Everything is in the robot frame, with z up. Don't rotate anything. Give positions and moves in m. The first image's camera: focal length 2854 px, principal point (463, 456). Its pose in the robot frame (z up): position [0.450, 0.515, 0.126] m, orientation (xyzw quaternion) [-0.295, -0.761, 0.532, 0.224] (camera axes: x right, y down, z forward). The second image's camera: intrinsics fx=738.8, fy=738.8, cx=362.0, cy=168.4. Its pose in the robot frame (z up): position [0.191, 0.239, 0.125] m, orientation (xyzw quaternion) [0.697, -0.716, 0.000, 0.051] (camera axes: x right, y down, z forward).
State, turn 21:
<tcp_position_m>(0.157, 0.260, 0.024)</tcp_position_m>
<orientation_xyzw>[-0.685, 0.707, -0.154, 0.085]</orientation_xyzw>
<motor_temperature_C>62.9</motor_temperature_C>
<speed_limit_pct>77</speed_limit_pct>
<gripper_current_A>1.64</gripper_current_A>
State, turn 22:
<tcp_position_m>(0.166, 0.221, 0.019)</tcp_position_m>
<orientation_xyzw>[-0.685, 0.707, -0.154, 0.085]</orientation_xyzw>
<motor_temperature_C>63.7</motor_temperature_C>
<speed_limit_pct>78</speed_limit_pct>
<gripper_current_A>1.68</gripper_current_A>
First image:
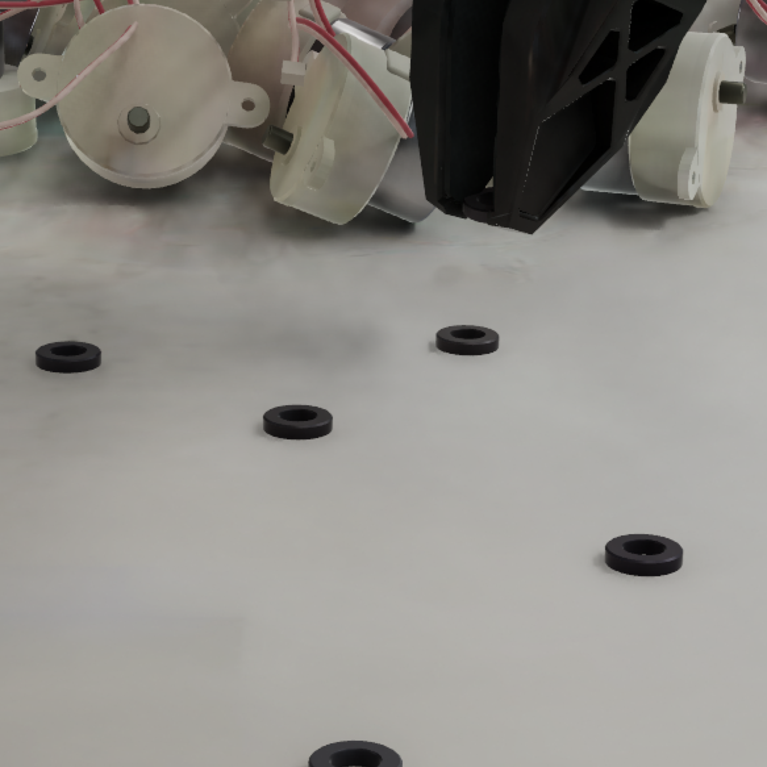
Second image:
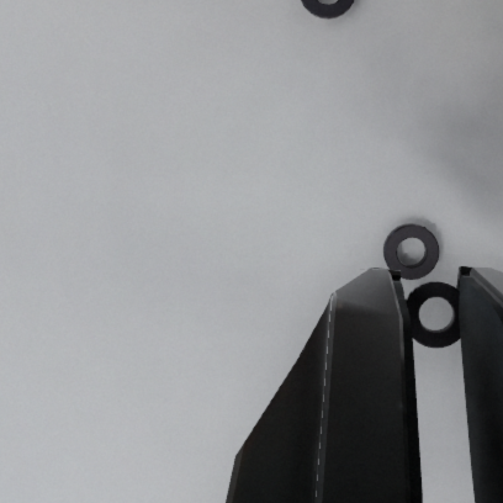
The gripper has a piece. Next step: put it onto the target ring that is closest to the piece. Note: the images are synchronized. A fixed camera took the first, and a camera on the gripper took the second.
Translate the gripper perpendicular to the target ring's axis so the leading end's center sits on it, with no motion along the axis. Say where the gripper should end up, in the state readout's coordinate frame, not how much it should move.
(0.172, 0.222, 0.019)
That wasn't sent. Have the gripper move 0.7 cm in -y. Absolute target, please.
(0.166, 0.214, 0.019)
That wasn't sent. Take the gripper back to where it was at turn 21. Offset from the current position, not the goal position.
(-0.009, 0.039, 0.005)
